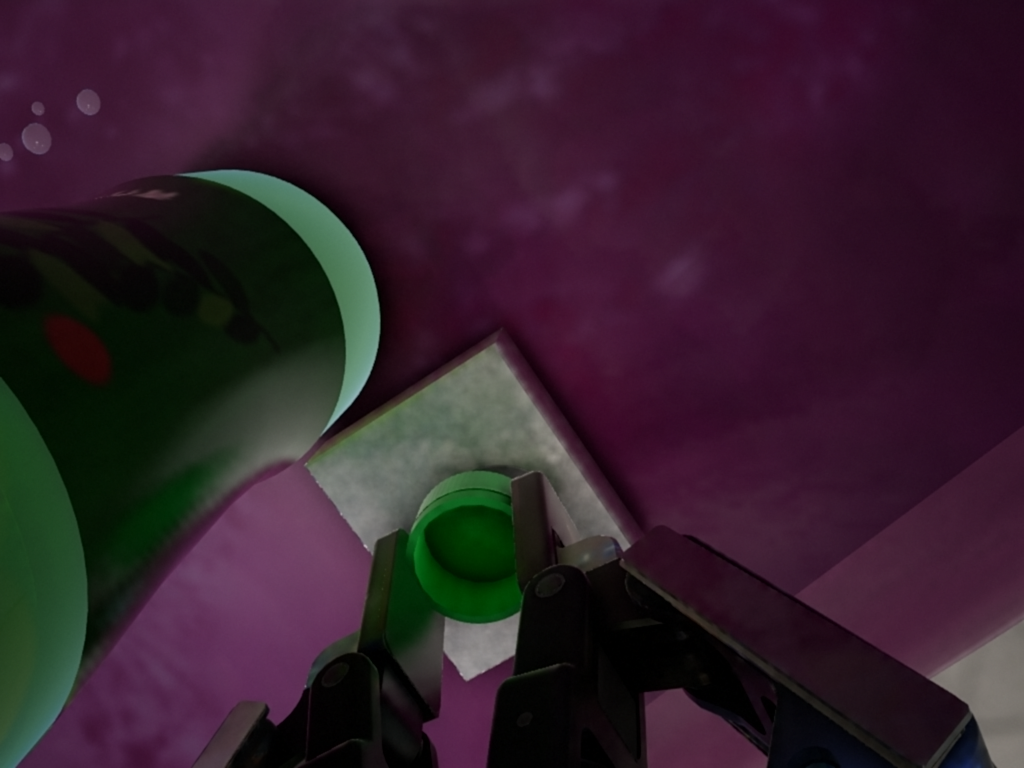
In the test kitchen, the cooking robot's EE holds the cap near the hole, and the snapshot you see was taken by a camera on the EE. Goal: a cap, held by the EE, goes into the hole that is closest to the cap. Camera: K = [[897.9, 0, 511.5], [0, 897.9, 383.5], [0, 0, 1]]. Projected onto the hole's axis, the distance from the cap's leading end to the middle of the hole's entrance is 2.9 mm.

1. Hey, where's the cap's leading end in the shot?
[481, 527]
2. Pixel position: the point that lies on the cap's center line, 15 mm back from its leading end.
[476, 558]
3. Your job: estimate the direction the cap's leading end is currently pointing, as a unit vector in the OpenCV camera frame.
[0.05, -0.29, 0.96]
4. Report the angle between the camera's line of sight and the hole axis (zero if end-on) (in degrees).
26 degrees
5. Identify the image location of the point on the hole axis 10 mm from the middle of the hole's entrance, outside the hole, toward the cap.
[497, 545]
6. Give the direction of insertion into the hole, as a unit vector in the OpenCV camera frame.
[0.10, -0.27, 0.96]
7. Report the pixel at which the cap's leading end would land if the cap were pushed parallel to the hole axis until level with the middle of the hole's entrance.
[483, 521]
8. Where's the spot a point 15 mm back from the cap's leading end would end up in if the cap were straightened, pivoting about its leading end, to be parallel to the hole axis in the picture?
[472, 557]
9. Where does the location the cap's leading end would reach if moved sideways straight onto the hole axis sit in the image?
[501, 531]
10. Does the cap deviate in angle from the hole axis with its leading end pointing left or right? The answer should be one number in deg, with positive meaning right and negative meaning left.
-3
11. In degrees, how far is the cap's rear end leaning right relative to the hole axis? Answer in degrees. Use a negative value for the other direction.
3
